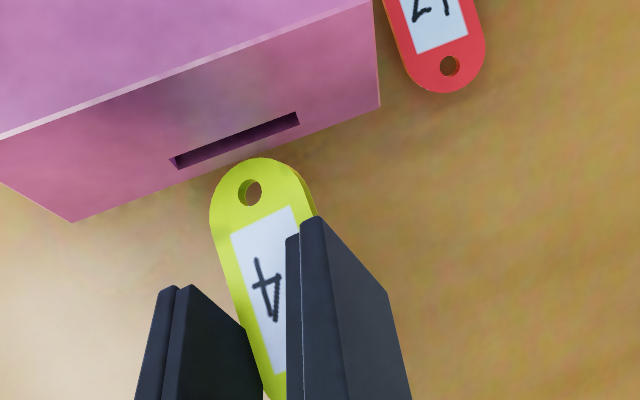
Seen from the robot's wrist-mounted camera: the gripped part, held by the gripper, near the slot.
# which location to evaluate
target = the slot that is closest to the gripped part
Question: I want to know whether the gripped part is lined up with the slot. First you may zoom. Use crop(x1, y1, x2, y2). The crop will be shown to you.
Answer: crop(130, 10, 400, 280)
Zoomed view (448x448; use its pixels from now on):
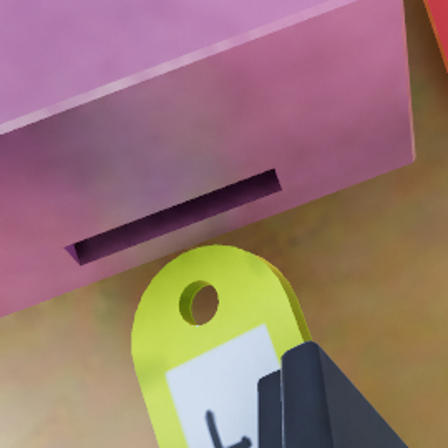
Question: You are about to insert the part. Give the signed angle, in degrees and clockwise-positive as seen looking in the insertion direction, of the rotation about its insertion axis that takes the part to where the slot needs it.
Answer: +19°
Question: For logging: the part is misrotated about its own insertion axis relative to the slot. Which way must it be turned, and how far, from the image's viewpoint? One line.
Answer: clockwise 19 degrees
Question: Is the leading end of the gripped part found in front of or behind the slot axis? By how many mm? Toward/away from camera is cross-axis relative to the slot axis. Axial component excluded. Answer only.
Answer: behind, 11 mm
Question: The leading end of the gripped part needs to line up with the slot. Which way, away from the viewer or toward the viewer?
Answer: toward
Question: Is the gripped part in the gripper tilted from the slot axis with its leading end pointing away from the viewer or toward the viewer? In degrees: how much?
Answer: toward, 2°
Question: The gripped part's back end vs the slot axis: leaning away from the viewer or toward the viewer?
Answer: away
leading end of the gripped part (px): [188, 256]
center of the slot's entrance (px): [175, 218]
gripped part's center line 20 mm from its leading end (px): [241, 411]
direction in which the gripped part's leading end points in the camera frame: [-0.33, -0.90, 0.29]
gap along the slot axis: 0 mm
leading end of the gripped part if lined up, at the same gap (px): [175, 218]
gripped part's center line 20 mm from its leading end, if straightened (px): [240, 410]
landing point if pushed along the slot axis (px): [188, 255]
